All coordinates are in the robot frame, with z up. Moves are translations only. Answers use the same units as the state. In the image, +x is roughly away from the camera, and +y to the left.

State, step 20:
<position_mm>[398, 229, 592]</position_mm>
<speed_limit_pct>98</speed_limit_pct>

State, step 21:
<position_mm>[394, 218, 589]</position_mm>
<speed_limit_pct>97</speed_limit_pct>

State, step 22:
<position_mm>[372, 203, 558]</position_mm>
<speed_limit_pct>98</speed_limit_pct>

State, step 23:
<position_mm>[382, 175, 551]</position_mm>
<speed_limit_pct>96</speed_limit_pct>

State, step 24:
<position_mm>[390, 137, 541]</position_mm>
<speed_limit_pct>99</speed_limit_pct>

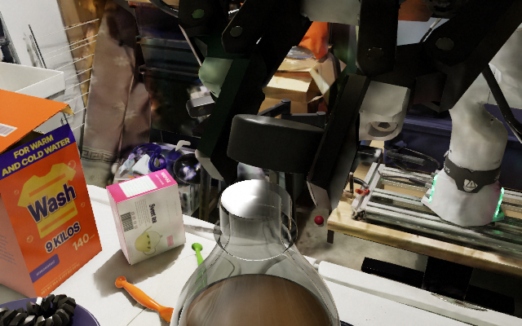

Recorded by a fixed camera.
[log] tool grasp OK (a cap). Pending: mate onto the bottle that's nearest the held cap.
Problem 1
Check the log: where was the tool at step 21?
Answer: [394, 218, 589]
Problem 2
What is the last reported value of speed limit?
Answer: 99%
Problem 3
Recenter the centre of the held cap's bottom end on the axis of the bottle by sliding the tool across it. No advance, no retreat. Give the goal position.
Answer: [391, 143, 541]
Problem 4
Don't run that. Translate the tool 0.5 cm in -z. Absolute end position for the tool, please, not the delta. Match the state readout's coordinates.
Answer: [390, 137, 536]
